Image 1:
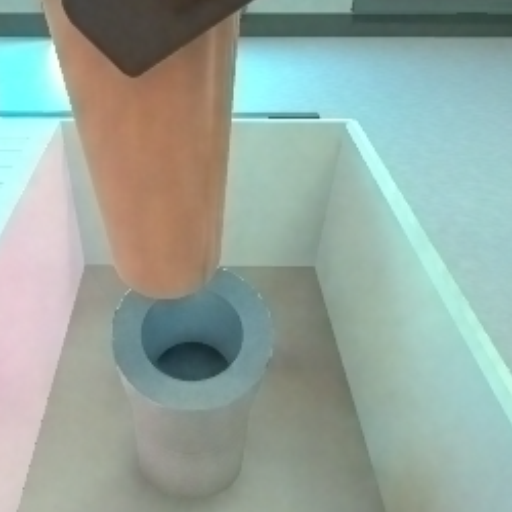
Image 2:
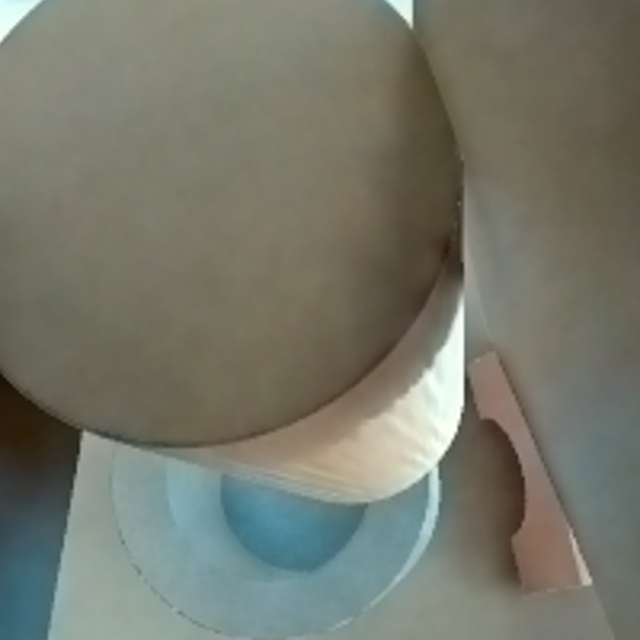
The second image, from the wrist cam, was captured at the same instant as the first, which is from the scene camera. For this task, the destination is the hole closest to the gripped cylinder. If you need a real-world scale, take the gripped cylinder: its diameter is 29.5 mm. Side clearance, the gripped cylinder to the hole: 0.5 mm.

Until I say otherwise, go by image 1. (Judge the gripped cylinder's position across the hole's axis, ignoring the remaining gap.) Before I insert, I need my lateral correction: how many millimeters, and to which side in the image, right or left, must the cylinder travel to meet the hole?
6.2 mm, right
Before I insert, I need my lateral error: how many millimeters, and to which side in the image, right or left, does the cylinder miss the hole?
6.2 mm, left
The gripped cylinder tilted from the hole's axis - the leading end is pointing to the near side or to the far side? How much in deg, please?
0°
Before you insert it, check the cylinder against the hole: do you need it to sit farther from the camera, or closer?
Closer
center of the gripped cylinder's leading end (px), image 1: (166, 251)
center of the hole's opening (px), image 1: (191, 333)
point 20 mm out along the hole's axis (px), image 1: (192, 298)
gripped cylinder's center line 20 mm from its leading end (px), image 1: (161, 199)
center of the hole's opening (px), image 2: (267, 478)
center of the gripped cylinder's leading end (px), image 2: (350, 391)
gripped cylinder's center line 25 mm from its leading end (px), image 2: (328, 361)
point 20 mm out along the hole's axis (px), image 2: (241, 471)
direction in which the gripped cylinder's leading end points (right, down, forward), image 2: [0.20, 0.25, 0.95]
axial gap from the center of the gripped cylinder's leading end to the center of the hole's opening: 17.4 mm
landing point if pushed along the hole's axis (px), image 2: (361, 405)
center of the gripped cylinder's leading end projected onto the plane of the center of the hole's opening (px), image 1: (169, 285)
